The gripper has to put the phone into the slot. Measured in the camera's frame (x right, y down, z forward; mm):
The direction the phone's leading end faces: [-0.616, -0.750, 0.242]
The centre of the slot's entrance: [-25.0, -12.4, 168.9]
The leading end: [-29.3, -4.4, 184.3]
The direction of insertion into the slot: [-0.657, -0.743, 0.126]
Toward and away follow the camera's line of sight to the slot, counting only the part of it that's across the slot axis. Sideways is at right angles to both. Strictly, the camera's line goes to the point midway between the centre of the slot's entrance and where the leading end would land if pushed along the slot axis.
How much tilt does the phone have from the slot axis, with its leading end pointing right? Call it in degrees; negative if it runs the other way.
+3
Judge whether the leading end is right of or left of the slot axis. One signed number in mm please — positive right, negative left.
-7.2
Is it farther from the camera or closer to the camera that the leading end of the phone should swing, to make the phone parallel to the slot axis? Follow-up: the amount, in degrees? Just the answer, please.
closer, 7°
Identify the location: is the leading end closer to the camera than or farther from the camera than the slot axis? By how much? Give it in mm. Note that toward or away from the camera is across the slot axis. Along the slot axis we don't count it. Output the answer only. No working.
farther, 16.3 mm
